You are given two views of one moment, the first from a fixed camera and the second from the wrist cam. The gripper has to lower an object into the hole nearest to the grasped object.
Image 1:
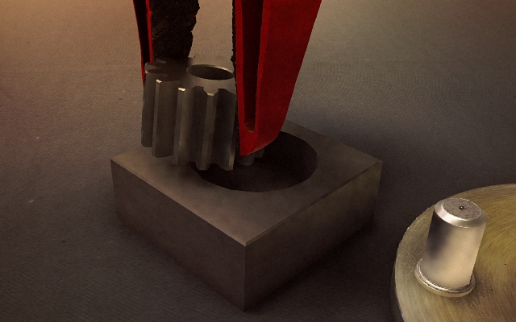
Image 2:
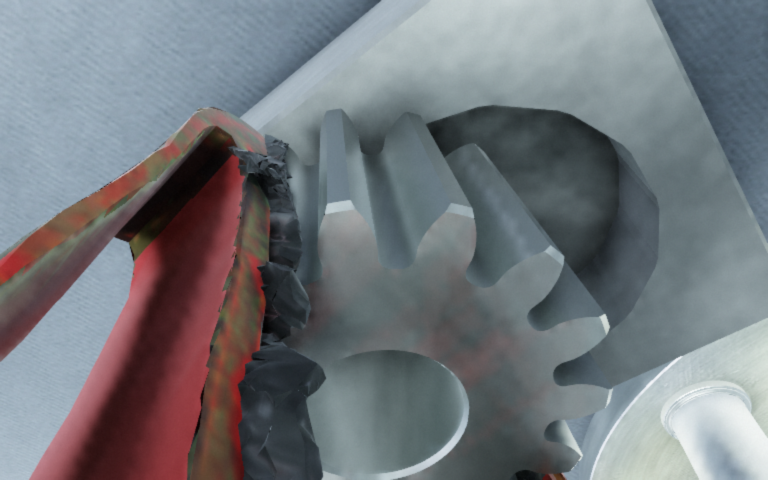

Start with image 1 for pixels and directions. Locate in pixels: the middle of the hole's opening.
x=253, y=156
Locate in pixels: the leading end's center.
x=203, y=143
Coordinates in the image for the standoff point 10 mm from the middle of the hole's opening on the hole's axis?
x=254, y=131
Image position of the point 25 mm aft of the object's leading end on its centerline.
x=210, y=74
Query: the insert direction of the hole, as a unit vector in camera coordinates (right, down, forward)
[-0.03, 0.86, 0.50]
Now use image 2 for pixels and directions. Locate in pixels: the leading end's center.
x=362, y=268
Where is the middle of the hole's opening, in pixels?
x=490, y=264
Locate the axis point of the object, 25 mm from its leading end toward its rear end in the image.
x=380, y=414
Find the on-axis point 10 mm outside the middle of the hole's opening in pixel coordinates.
x=502, y=310
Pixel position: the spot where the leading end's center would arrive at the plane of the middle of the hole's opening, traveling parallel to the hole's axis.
x=364, y=249
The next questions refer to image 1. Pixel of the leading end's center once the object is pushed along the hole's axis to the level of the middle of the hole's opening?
x=203, y=155
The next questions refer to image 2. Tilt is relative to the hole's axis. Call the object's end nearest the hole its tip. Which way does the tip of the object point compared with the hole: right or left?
Left
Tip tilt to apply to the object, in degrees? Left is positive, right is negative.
-7°
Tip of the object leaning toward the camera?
No
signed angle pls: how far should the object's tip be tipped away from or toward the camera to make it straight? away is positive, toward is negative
-3°
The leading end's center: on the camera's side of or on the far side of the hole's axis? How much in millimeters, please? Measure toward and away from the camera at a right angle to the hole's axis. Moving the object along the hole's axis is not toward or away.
Camera's side, 4.1 mm
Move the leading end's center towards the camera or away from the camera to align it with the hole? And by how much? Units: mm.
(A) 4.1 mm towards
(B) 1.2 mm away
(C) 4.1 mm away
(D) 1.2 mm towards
C
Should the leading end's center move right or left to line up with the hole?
Right
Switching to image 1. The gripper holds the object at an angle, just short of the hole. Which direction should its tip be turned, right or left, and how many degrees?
Right, 6 degrees
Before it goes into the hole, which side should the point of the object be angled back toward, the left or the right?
It should be angled back toward the right.
